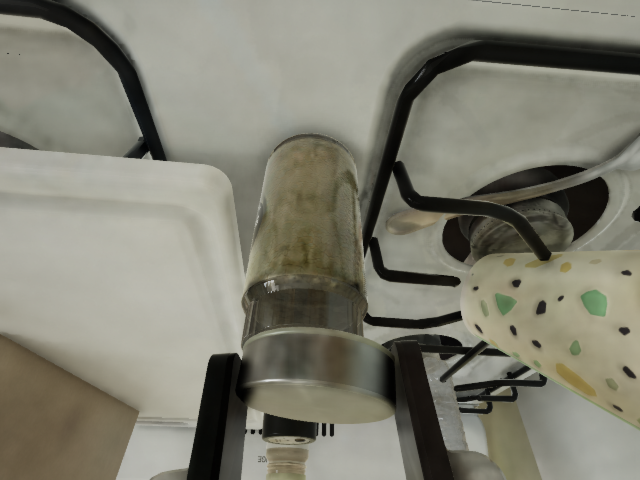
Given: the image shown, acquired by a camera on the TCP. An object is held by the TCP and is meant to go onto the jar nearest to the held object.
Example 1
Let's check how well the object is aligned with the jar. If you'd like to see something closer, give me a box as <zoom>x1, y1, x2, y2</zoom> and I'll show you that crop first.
<zoom>170, 190, 460, 480</zoom>
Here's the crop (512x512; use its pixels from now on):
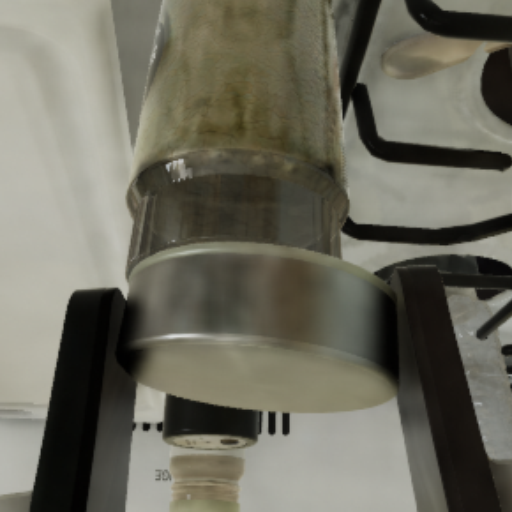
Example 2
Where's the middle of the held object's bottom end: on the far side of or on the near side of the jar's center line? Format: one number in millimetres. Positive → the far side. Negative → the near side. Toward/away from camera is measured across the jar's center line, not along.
-2.9
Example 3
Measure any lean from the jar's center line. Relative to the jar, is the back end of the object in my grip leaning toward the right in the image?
No
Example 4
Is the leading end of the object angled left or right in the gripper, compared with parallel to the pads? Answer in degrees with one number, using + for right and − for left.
8
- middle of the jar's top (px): (234, 285)
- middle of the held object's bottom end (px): (262, 296)
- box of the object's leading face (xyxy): [129, 239, 398, 337]
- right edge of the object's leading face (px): (396, 310)
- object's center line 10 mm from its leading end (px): (257, 358)
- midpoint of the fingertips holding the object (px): (256, 283)
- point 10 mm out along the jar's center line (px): (231, 344)
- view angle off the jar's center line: 69°
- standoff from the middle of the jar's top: 2.9 mm
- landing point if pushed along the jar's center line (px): (263, 279)
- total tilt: 4°
